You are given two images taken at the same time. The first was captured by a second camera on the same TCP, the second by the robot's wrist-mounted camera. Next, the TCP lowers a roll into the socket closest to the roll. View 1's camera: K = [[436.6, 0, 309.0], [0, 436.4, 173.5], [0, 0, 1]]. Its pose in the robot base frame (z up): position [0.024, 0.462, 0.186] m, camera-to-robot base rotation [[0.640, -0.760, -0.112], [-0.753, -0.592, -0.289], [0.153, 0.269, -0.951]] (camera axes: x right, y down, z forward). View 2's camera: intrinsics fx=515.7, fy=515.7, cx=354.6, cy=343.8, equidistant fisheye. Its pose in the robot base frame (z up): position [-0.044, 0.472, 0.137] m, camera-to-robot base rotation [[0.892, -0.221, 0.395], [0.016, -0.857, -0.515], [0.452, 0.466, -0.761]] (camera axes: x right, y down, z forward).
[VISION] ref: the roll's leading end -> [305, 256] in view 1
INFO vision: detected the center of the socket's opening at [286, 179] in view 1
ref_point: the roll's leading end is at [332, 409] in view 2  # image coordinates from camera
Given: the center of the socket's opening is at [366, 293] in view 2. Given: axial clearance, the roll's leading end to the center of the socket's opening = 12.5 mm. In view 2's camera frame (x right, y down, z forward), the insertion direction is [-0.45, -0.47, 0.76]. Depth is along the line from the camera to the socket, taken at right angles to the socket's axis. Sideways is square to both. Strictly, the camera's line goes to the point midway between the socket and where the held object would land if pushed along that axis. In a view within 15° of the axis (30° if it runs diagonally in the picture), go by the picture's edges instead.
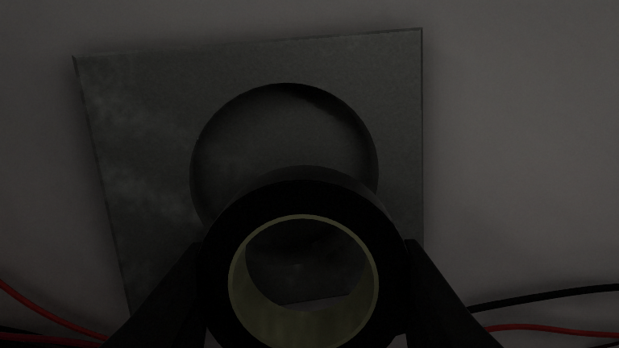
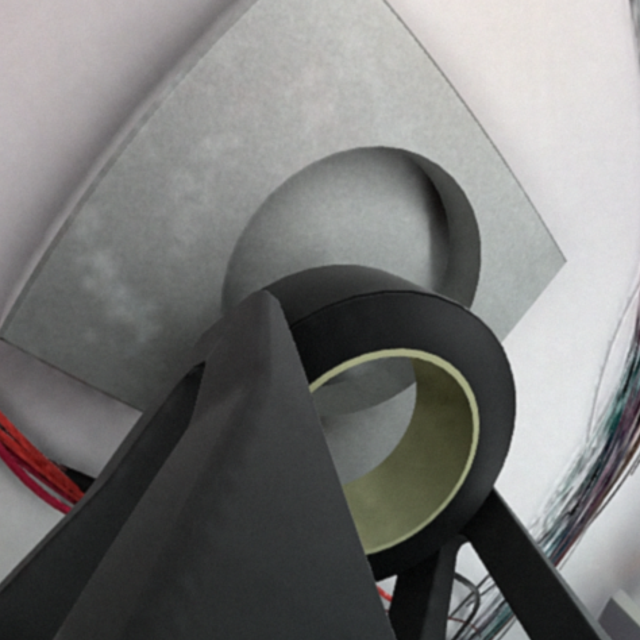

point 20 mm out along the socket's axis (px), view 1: [294, 199]
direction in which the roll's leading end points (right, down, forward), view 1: [0.02, -0.20, 0.98]
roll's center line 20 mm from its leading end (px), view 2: [377, 461]
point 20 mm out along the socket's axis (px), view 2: [418, 338]
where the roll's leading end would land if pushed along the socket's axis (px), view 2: [308, 376]
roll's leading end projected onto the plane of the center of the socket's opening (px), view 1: [299, 239]
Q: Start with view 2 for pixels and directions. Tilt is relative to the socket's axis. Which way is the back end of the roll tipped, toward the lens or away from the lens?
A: Toward the lens
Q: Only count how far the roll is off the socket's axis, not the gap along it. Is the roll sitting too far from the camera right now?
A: Yes
